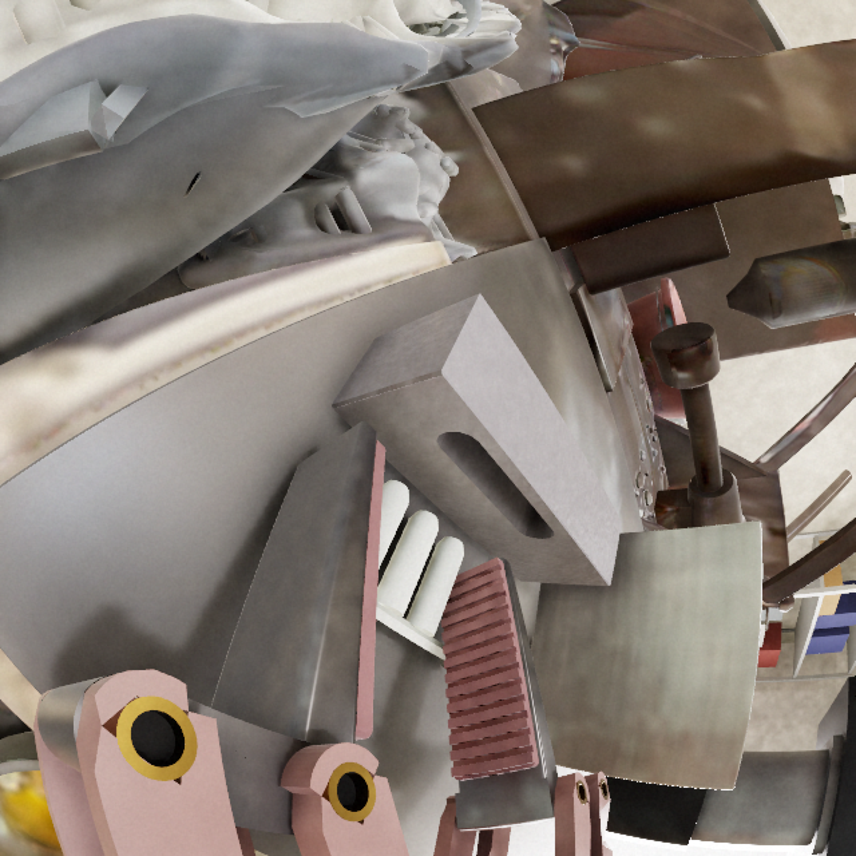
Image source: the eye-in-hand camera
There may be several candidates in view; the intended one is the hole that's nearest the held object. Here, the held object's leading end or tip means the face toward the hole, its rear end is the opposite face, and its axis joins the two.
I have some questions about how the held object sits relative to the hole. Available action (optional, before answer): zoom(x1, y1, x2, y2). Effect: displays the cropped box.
zoom(150, 240, 630, 720)
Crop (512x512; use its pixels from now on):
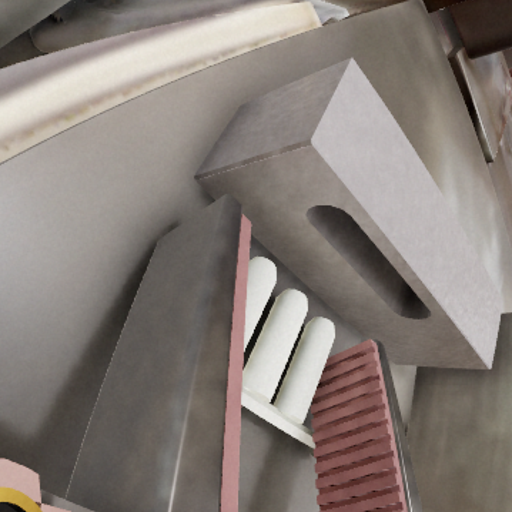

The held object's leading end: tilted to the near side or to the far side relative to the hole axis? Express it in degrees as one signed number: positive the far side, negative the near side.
6

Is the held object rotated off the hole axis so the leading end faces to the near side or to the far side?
far side

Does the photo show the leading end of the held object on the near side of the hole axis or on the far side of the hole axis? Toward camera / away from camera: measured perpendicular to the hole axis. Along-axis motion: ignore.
far side

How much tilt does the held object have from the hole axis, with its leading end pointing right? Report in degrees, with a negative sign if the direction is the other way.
0

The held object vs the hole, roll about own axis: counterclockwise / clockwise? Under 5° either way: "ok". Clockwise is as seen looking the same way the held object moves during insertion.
ok

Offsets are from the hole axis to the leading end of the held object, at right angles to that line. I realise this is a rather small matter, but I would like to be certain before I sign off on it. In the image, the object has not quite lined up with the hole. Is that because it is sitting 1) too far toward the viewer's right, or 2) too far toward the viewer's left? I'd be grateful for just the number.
2

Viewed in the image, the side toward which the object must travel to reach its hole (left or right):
Right

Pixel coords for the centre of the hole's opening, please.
[375, 271]

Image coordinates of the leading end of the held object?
[280, 280]

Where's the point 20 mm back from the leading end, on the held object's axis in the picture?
[248, 350]

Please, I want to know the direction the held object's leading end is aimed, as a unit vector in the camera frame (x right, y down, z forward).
[0.34, -0.70, 0.62]

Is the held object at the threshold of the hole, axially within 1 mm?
no

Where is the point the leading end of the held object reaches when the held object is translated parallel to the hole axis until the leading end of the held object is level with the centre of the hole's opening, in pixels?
[293, 251]
